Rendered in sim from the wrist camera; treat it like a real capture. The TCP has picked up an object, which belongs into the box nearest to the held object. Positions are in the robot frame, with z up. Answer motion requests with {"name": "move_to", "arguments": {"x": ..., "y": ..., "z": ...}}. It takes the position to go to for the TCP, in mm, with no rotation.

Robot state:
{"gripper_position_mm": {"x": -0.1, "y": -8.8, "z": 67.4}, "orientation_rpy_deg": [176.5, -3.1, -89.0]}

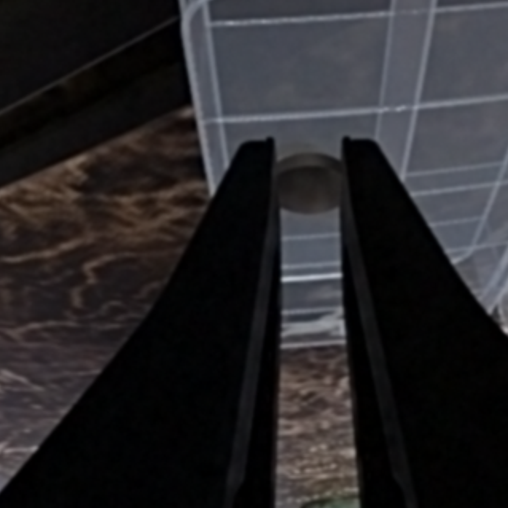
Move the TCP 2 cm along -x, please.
{"name": "move_to", "arguments": {"x": -20.1, "y": -8.8, "z": 67.4}}
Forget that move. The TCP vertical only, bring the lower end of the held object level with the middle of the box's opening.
{"name": "move_to", "arguments": {"x": -0.1, "y": -8.8, "z": 63.3}}
